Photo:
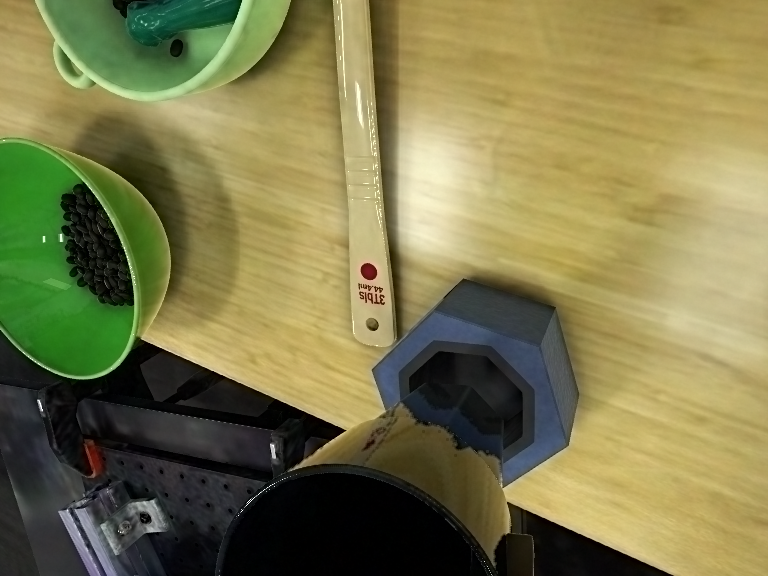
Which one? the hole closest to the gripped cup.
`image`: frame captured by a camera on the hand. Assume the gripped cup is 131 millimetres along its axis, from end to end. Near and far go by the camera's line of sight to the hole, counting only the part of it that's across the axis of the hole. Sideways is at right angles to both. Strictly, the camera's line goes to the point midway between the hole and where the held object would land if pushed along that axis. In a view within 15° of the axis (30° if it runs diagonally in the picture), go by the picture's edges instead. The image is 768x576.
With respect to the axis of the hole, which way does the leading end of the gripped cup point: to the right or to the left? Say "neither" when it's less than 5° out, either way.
neither
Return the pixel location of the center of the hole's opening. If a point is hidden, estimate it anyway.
(464, 406)
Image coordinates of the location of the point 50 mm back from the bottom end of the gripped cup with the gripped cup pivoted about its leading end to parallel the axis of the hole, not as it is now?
(408, 507)
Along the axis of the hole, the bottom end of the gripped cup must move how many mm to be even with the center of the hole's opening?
29.4 mm
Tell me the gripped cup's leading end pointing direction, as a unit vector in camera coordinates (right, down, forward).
[0.29, -0.08, 0.95]
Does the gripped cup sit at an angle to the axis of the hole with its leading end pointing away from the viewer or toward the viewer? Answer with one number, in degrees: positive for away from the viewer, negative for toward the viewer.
15.4
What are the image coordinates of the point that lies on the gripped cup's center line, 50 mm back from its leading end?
(424, 482)
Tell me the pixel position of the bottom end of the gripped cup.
(447, 437)
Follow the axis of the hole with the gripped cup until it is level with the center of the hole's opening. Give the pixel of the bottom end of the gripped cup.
(465, 406)
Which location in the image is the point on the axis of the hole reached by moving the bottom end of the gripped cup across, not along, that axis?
(446, 437)
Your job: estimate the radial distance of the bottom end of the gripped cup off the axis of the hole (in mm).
0.6 mm
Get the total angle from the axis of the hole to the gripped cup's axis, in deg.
15.4°
